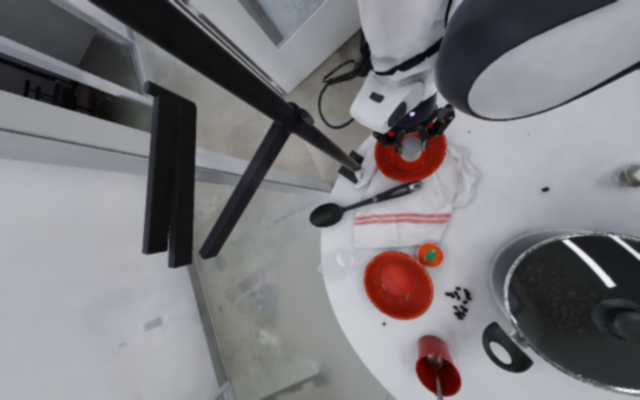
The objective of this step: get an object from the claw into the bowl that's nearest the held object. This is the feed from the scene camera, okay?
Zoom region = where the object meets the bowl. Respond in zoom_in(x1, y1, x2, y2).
zoom_in(340, 80, 480, 220)
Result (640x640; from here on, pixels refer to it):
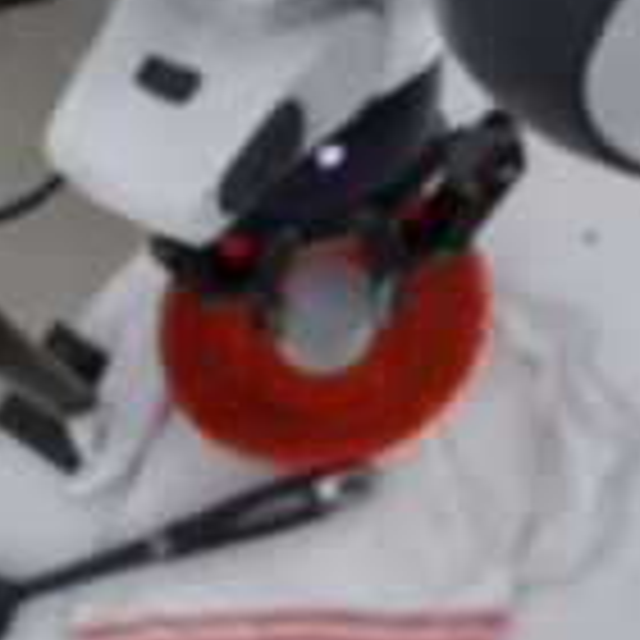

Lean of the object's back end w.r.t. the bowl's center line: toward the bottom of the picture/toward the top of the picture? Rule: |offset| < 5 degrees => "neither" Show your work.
Lower end at (323,330)
50 mm back along its center line: (325,300)
If it were straight, that would be at (324,302)
The difference has a component of 2.0 px toward the top of the picture
At about 2.16 px/mm, that's 2.0 / 2.16 = 0.9 mm
Its back end leans asin(0.9 / 50) = 1° that way, so its lower end points toward the bottom of the picture
Answer: neither

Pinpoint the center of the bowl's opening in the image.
(311,319)

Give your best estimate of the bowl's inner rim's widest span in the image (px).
316 px

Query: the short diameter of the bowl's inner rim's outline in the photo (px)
270 px

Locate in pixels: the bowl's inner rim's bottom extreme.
(313,458)

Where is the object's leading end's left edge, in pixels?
(276,336)

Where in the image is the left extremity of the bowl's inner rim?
(166,335)

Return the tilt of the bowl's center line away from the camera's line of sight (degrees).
15 degrees

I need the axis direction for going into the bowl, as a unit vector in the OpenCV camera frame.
[0.42, 0.04, 0.91]

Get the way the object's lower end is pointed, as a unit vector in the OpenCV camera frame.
[0.42, 0.05, 0.91]

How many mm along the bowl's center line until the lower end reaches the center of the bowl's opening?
Hard to tell at this size: probably 2 to 57 mm. A closer look would settle it.

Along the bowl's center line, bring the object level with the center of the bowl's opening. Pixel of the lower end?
(323,345)
